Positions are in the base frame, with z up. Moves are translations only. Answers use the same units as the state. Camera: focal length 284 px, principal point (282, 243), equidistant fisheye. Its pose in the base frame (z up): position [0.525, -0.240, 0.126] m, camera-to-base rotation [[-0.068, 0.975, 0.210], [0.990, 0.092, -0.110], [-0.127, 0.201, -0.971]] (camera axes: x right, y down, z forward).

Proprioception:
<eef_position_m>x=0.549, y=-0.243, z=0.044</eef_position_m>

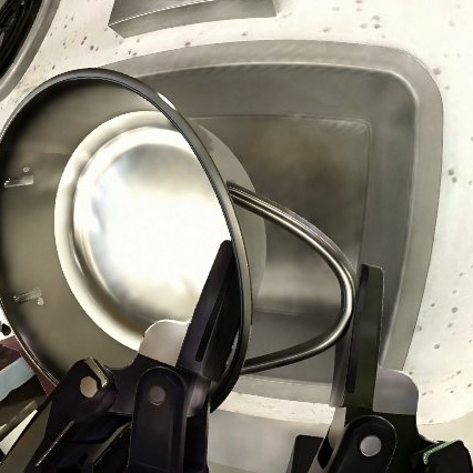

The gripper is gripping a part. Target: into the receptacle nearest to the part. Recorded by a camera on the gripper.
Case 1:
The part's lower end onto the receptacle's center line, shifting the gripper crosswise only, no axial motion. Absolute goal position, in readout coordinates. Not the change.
x=0.544, y=-0.236, z=0.044
